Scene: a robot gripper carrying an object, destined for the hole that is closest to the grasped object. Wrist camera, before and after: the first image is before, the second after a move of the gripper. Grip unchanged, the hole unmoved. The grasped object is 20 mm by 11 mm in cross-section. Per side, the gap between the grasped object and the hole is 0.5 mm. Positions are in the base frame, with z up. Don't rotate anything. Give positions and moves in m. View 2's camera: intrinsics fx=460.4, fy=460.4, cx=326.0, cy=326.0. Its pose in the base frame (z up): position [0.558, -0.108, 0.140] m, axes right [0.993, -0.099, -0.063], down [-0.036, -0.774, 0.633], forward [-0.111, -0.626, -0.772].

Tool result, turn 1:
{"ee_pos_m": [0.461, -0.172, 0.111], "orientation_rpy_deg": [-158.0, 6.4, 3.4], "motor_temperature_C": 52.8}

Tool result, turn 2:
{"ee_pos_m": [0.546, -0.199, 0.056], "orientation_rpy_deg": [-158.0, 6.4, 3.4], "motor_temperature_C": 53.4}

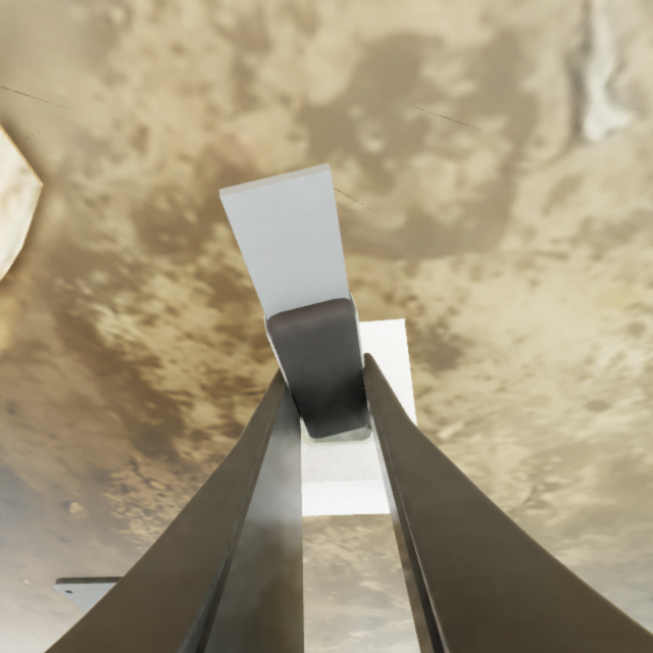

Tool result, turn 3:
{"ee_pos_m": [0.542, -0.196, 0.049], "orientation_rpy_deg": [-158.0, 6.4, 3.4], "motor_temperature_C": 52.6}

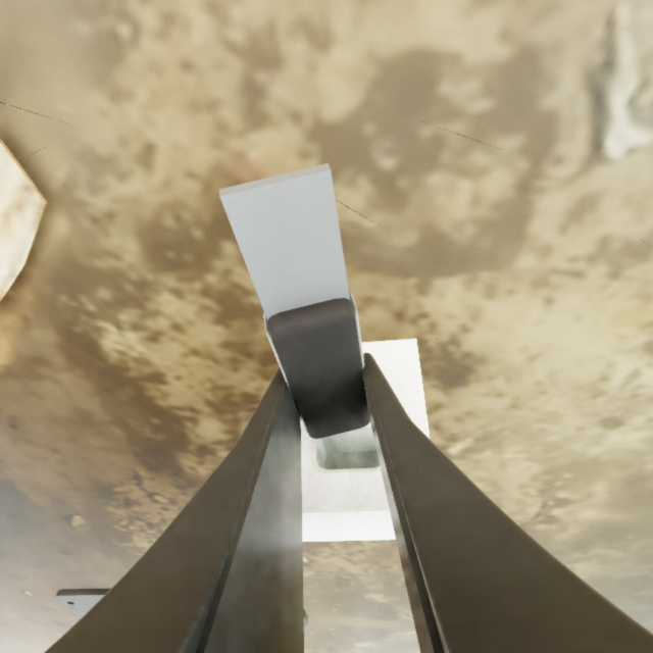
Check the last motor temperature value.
52.6 C
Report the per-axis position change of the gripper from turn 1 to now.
[0.081, -0.024, -0.062]
